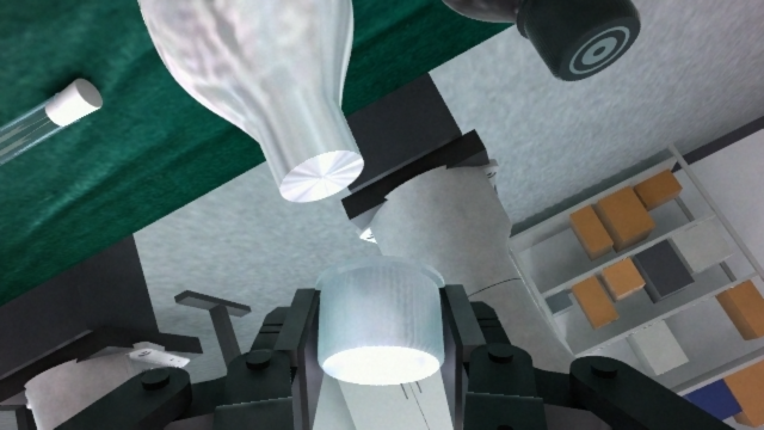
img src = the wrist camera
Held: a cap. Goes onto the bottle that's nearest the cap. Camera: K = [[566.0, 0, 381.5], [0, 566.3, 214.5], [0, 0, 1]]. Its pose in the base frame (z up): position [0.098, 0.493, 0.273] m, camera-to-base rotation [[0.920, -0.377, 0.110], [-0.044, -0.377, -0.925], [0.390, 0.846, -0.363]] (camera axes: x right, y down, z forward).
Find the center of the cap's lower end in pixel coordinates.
(380, 287)
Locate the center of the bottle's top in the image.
(322, 178)
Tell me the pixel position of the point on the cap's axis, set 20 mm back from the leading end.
(381, 359)
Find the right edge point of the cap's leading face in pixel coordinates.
(444, 280)
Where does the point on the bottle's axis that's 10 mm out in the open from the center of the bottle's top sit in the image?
(335, 206)
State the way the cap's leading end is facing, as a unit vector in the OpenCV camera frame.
[-0.01, -0.83, 0.56]
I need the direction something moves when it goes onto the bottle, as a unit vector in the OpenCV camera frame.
[-0.39, -0.85, 0.36]
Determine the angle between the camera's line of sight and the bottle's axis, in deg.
62.9 deg
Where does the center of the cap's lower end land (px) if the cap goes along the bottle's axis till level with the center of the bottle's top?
(331, 175)
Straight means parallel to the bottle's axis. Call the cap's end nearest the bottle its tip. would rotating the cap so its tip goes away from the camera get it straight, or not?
no
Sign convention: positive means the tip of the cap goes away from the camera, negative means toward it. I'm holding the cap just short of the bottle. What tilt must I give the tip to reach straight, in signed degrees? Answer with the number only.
-13.5
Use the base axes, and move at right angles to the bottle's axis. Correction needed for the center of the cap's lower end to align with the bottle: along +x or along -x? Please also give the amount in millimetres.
-x, 2.6 mm
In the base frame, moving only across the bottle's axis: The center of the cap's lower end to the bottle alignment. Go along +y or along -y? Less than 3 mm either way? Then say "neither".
neither
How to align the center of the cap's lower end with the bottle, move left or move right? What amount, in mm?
Left, 2.6 mm
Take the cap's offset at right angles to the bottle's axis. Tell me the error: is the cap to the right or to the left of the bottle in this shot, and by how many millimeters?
To the right, 2.6 millimeters
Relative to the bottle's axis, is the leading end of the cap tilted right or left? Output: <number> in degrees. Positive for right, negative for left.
+20.5
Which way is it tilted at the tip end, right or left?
right
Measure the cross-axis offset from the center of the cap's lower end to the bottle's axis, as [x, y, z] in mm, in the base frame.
[-2.6, 0.2, 0.0]
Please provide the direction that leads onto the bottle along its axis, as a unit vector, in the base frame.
[0.00, 0.00, -1.00]
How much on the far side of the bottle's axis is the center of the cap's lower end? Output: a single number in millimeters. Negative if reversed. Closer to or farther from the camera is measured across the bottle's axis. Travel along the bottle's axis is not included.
+0.3
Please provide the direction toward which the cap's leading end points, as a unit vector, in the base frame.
[0.36, -0.20, -0.91]
